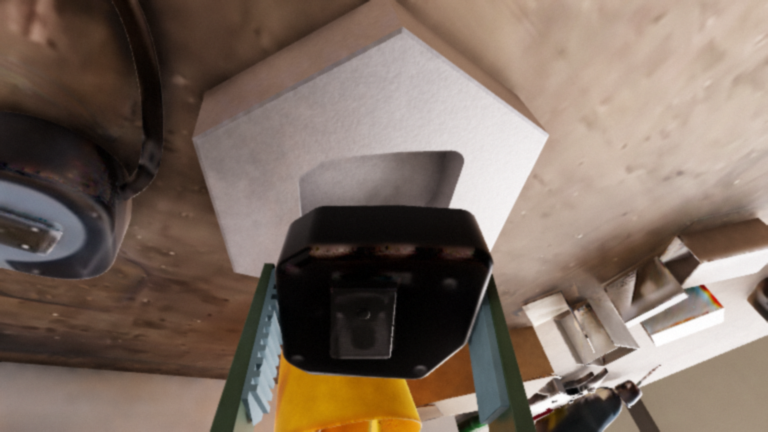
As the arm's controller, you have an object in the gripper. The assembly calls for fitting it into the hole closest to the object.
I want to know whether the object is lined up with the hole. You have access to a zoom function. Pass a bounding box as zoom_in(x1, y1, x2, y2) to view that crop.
zoom_in(180, 0, 580, 400)
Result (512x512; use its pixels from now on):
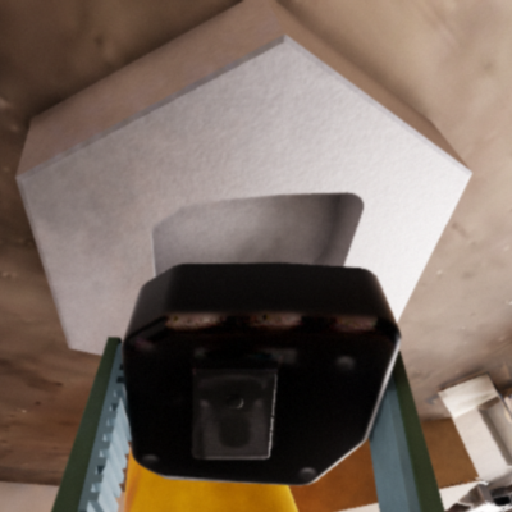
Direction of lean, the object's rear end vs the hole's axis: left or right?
Left
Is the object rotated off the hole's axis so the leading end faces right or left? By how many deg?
Right, 7 deg
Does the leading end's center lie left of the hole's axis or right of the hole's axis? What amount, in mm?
Left, 6 mm
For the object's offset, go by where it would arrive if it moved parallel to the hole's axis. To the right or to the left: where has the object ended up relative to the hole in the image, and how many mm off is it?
To the left, 6 mm
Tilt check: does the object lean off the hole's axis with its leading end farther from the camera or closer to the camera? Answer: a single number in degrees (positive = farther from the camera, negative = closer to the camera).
15
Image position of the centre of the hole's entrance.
(253, 269)
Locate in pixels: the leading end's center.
(252, 346)
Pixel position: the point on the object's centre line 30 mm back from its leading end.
(252, 418)
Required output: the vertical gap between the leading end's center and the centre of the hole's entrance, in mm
35 mm
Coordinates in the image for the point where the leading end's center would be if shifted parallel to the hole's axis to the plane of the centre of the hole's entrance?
(237, 271)
